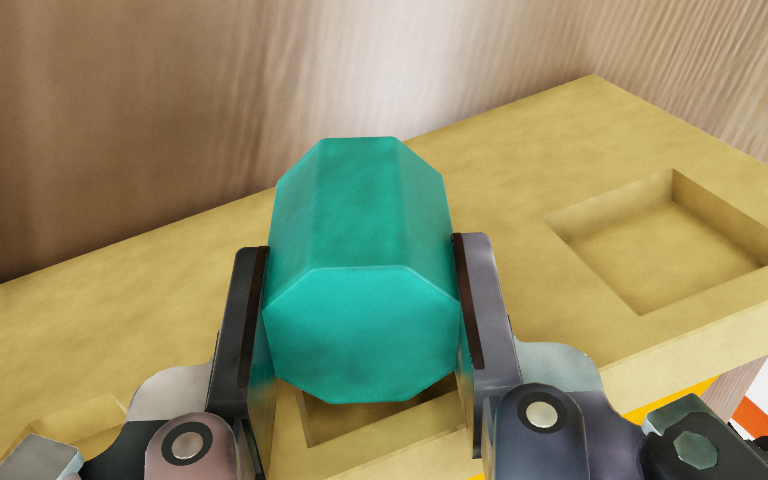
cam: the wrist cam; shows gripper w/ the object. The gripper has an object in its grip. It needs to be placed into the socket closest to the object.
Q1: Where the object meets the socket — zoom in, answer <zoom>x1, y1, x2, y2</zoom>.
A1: <zoom>230, 120, 590, 480</zoom>
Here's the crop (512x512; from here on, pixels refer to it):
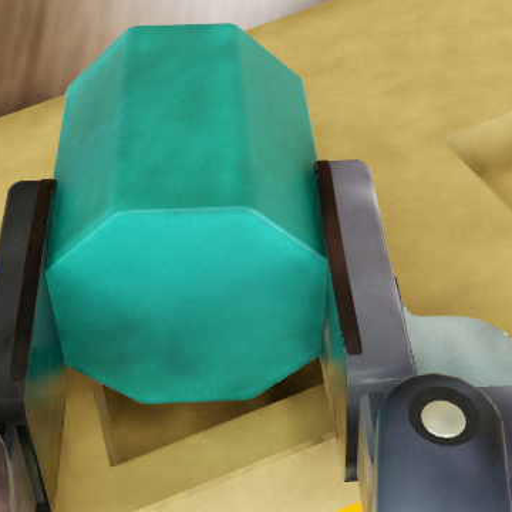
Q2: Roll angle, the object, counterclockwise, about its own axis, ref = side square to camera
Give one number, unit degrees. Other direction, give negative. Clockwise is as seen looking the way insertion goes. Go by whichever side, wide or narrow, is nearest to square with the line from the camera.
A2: -1
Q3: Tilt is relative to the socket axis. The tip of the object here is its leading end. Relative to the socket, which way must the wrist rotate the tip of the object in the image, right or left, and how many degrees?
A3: Right, 11 degrees
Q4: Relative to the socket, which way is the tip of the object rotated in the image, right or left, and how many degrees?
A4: Left, 11 degrees
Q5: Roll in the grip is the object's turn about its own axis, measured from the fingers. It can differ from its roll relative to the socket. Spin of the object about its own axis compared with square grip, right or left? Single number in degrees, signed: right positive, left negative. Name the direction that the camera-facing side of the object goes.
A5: -1
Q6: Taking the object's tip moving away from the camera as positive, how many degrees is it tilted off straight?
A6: 8°
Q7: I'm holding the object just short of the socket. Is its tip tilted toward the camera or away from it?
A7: Away from the camera.
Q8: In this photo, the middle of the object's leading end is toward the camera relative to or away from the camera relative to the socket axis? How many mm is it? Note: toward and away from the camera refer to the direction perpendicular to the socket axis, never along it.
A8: Away, 0.3 mm
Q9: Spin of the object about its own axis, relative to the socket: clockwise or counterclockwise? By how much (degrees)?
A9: Clockwise, 15°
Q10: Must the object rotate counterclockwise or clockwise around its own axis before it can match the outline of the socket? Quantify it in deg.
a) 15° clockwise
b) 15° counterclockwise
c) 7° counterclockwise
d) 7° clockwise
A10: b
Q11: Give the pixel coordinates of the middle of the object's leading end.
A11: (193, 294)
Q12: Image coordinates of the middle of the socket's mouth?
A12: (203, 316)
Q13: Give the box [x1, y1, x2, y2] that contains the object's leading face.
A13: [130, 205, 261, 405]
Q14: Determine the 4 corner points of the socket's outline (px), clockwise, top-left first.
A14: (68, 278), (273, 201), (371, 363), (110, 468)
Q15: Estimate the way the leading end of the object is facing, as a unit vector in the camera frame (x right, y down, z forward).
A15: [0.01, 0.76, 0.65]
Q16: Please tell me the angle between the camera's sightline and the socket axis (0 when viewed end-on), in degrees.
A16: 48°
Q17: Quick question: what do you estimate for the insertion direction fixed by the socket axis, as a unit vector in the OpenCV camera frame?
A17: [0.24, 0.79, 0.56]
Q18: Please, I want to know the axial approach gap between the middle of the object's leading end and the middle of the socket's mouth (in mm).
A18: 4.9 mm
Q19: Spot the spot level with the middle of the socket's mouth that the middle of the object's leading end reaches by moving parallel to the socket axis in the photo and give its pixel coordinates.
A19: (201, 315)
